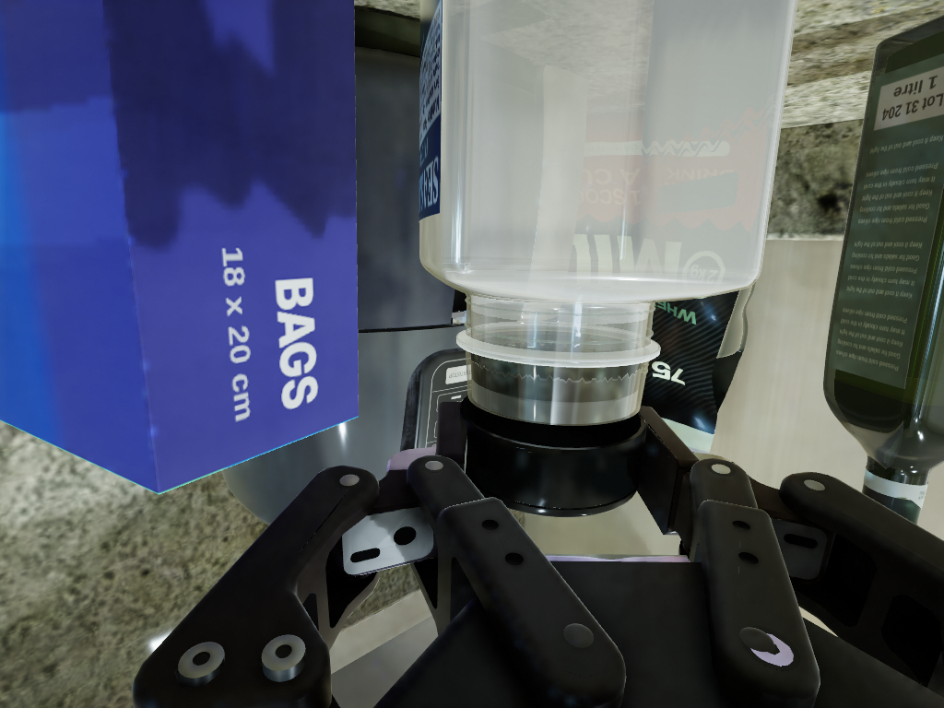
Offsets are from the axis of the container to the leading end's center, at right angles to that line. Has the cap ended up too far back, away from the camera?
Yes
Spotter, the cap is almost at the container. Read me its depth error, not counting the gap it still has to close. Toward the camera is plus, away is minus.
-3.9 mm
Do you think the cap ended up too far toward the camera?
No
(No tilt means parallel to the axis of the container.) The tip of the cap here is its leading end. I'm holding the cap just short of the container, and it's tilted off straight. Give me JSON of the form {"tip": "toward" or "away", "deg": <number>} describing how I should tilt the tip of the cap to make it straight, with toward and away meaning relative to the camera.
{"tip": "away", "deg": 3}
